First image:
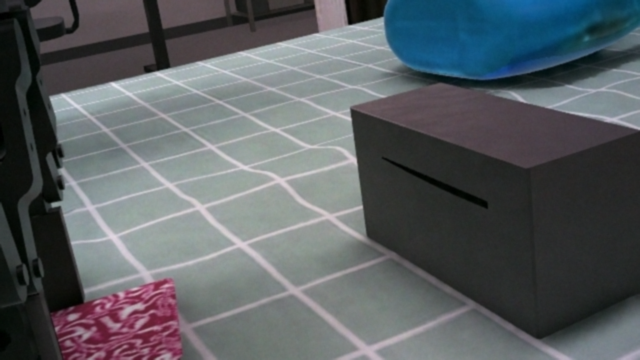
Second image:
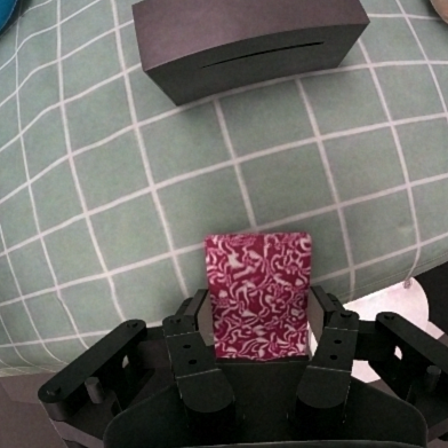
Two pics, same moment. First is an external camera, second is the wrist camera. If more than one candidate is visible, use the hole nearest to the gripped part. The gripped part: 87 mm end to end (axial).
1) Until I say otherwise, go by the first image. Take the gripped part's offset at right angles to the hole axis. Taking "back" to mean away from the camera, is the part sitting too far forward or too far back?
too far back
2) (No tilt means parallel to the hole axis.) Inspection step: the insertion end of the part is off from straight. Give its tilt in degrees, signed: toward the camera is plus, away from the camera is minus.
15°
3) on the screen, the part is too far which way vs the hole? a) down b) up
a
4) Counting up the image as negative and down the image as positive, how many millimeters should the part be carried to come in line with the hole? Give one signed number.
-15 mm
